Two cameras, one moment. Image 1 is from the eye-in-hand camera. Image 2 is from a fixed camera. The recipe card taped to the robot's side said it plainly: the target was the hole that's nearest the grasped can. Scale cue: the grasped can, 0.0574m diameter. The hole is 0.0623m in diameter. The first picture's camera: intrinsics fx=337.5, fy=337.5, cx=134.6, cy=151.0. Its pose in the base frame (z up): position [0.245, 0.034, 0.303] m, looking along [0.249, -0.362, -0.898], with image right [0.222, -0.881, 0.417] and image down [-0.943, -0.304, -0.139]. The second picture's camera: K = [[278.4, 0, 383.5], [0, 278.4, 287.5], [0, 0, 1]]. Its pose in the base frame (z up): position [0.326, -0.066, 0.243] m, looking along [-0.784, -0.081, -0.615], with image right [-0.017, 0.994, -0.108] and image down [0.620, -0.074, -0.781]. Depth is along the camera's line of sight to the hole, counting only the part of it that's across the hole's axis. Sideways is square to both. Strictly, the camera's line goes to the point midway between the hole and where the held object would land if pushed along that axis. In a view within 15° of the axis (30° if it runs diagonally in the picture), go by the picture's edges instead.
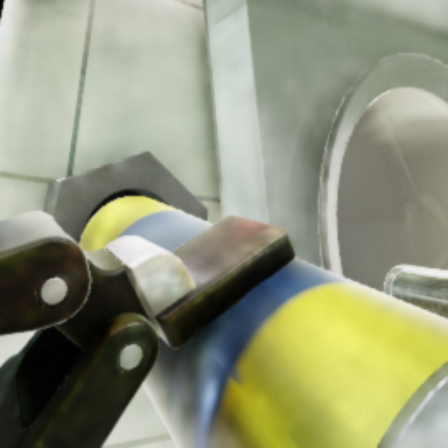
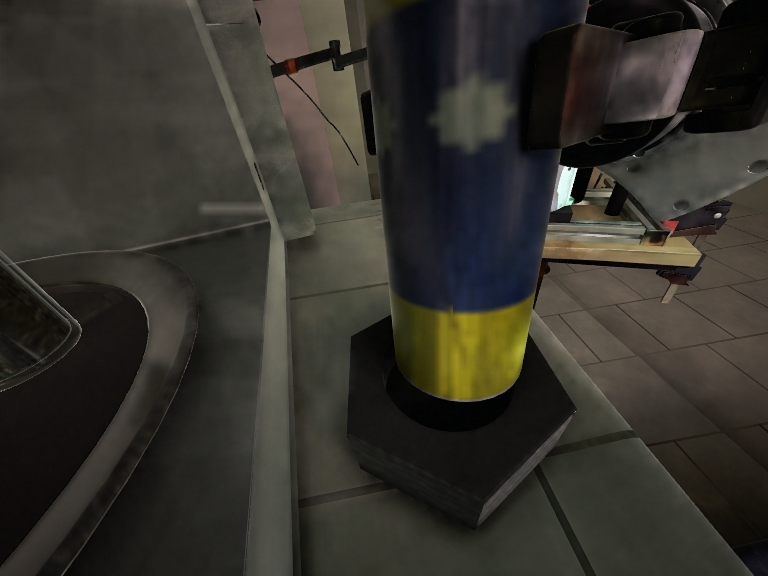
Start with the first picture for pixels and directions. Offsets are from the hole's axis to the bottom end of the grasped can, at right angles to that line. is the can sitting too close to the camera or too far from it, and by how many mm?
too close to the camera, 5 mm
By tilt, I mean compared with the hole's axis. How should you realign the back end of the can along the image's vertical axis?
Tilt it up
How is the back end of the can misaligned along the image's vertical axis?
Tilted down
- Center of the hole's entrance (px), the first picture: (134, 244)
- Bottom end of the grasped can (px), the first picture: (130, 248)
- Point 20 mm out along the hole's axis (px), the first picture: (151, 248)
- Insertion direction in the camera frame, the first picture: [-0.42, 0.14, 0.90]
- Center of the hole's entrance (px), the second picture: (445, 366)
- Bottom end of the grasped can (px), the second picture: (455, 353)
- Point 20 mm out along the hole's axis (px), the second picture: (446, 338)
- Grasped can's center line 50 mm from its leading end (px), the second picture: (458, 255)
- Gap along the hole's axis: 6 mm
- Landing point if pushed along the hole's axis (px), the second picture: (454, 361)
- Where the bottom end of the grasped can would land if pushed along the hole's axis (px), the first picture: (126, 247)
